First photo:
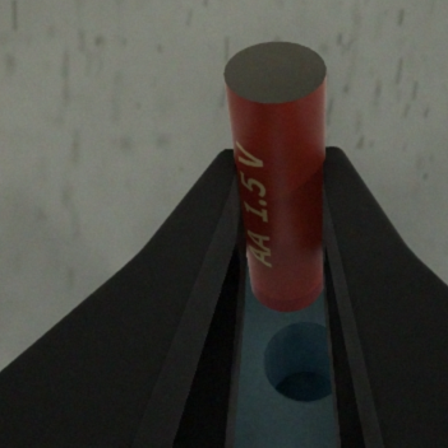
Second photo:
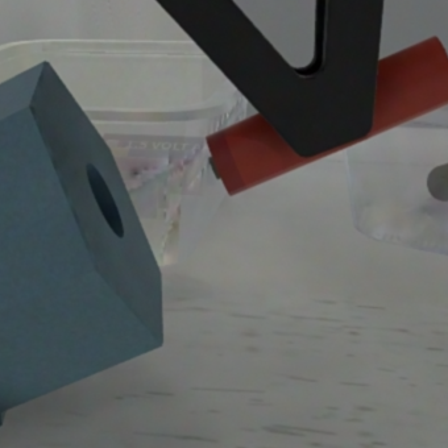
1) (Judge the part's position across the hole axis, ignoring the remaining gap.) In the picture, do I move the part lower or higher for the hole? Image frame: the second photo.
Move it higher in the picture.
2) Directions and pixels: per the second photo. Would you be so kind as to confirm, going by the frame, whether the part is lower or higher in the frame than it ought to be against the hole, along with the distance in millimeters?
Lower, 3.4 mm
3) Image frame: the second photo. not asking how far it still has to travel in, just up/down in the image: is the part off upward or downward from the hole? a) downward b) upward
a
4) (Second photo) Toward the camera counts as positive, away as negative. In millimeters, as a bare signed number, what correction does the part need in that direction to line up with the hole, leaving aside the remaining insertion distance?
3.6
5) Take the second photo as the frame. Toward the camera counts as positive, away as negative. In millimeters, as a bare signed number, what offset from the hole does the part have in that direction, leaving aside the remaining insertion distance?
-3.6
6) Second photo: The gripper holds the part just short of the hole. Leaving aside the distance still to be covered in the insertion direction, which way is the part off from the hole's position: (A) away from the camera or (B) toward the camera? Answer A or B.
A
